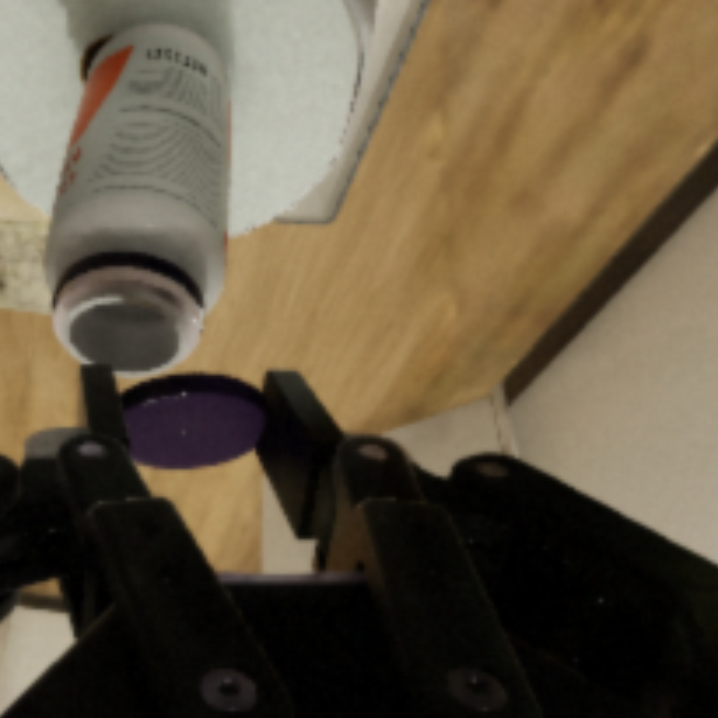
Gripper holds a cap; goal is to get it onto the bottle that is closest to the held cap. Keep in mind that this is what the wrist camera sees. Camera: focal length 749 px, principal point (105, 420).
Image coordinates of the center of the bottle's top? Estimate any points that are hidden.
(124, 340)
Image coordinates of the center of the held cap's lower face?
(185, 416)
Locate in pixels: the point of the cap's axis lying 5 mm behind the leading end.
(187, 435)
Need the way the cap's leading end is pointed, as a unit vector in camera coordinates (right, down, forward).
[-0.02, -0.88, 0.48]
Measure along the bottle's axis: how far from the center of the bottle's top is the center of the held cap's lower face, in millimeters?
22.3 mm
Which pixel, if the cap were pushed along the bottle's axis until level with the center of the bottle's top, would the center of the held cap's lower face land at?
(191, 341)
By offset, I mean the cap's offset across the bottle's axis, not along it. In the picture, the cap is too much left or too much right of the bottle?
Too much right
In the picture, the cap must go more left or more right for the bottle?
More left
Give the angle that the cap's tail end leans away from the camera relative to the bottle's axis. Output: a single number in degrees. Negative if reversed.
4
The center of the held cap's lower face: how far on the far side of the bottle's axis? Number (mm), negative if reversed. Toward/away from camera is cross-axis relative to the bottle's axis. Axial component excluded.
-2.4
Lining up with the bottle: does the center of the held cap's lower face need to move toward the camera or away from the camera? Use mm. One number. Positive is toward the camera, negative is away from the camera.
-2.4
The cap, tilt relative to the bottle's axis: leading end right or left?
left
